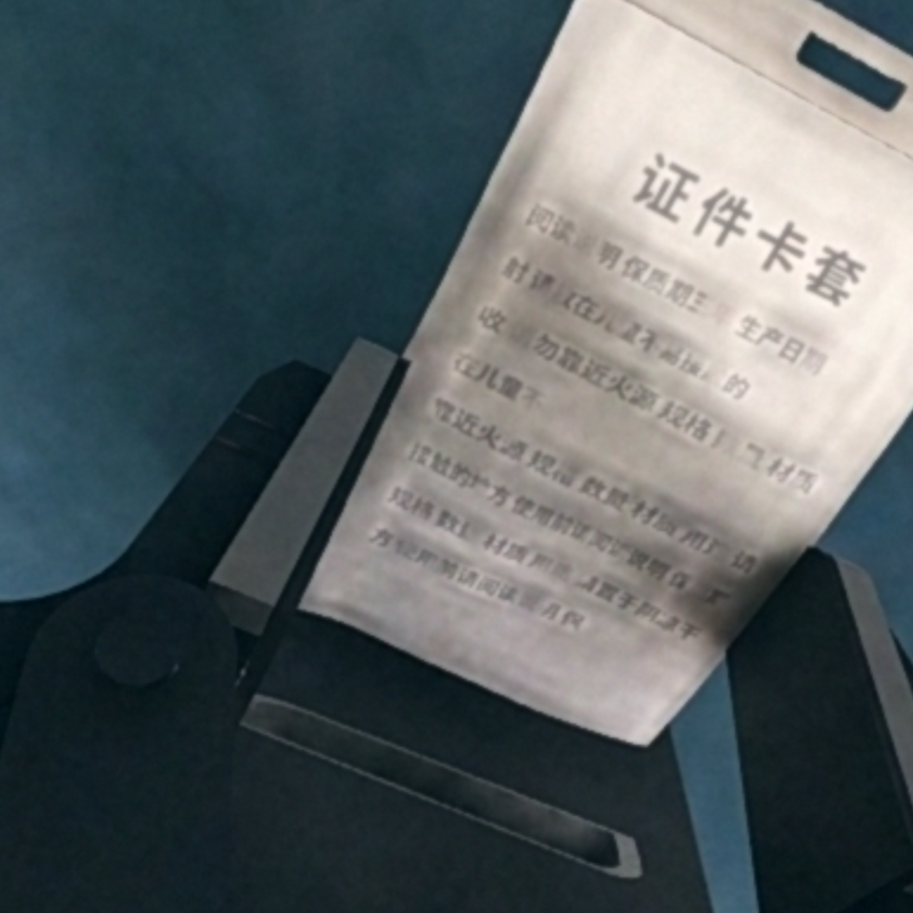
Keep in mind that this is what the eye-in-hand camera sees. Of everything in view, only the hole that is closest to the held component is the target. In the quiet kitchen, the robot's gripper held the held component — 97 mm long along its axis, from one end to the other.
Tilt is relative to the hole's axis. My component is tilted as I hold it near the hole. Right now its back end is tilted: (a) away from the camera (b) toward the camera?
b

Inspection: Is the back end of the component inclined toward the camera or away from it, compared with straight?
The back end is inclined 4.7° toward the camera.

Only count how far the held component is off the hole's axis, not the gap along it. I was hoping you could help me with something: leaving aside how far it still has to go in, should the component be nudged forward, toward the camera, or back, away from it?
forward
